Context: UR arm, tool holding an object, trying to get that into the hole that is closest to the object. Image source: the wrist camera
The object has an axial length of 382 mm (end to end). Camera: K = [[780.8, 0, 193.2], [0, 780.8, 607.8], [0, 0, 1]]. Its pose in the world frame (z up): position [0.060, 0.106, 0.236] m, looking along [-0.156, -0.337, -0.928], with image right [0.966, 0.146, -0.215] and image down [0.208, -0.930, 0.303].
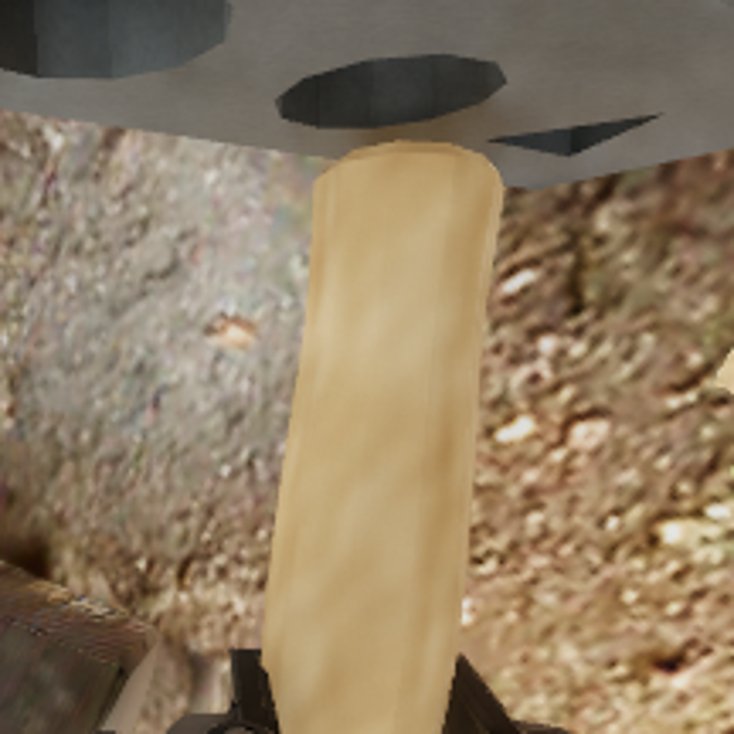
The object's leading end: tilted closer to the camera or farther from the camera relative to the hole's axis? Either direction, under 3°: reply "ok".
farther
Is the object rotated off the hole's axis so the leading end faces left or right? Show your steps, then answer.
Leading end at (408, 172)
50 mm back along its center line: (377, 461)
If it were straight, that would be at (398, 459)
The difference has a component of 21.3 px left
At about 5.38 px/mm, that's 21.3 / 5.38 = 4.0 mm
Its tail end leans asin(4.0 / 50) = 5° that way, so its leading end points right
So: right
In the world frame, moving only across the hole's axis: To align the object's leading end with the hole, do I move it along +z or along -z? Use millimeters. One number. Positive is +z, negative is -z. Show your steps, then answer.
Move right ≈ -3.8 mm, along [0.98, 0.19, 0.02]
Move farther from the camera ≈ -16.9 mm, along [0.02, 0.00, -1.00]
z: -3.8 × 0.02 + -16.9 × -1.0 = 16.8 mm
So: 16.8
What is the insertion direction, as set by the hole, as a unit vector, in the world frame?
[-0.19, 0.98, 0.00]
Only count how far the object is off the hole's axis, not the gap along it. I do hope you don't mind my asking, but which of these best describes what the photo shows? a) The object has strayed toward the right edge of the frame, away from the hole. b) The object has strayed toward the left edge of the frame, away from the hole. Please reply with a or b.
a
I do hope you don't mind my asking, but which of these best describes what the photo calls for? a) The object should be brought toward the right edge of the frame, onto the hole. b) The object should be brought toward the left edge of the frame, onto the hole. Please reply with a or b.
b
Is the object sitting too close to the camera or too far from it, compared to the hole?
Too far
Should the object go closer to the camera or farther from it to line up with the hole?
Closer
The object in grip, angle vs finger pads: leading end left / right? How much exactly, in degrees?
right, 1°
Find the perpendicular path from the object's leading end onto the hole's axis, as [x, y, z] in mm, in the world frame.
[-4.0, -0.8, 16.9]
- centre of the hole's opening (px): (386, 96)
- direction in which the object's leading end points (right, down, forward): [0.07, -0.98, -0.18]
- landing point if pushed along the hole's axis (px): (409, 123)
